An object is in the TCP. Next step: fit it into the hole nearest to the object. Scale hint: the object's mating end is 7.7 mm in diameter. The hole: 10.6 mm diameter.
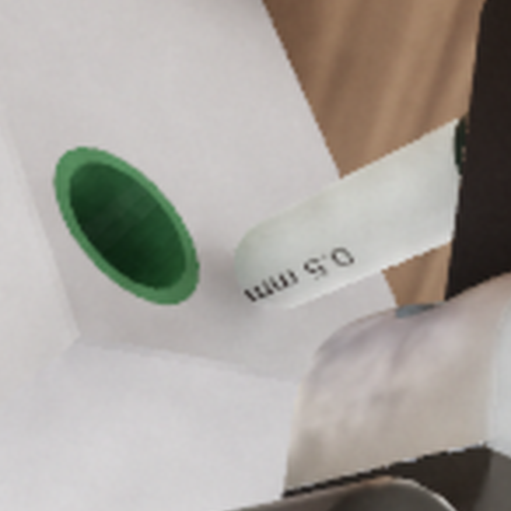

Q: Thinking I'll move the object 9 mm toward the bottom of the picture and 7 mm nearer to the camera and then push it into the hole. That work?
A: Not yet. That move goes the wrong way. Swing the object's tail end 11 deg toward the top of the picture and 16 deg further from the camera, pivoting on its leading end. Move the object 9 mm toward the top of the picture and 7 mm nearer to the camera. Then push it straight in.
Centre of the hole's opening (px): x=127, y=224
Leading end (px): x=256, y=273
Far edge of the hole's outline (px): x=158, y=201
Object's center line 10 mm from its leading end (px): x=352, y=228
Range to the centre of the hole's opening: 16.4 cm
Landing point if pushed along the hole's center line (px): x=240, y=286
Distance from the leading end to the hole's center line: 11 mm
